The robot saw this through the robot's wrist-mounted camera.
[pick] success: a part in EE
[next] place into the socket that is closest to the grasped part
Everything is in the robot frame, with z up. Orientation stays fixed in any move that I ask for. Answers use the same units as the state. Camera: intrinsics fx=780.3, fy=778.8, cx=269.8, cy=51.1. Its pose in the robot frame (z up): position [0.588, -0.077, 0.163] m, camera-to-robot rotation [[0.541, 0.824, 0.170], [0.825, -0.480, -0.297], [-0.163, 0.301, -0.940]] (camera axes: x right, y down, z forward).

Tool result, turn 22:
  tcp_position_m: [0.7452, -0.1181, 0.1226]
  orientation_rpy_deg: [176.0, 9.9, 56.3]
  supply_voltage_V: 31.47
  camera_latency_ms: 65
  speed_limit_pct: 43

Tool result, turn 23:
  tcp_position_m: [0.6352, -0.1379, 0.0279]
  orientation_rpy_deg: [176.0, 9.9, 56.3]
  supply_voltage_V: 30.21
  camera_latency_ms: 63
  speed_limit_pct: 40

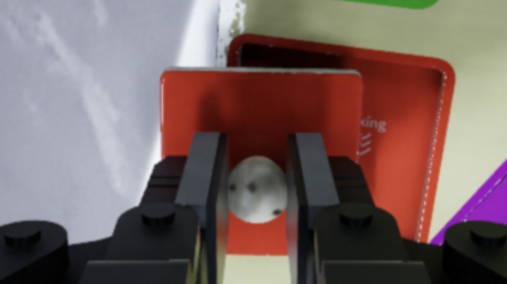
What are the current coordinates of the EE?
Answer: [0.6352, -0.1379, 0.0279]
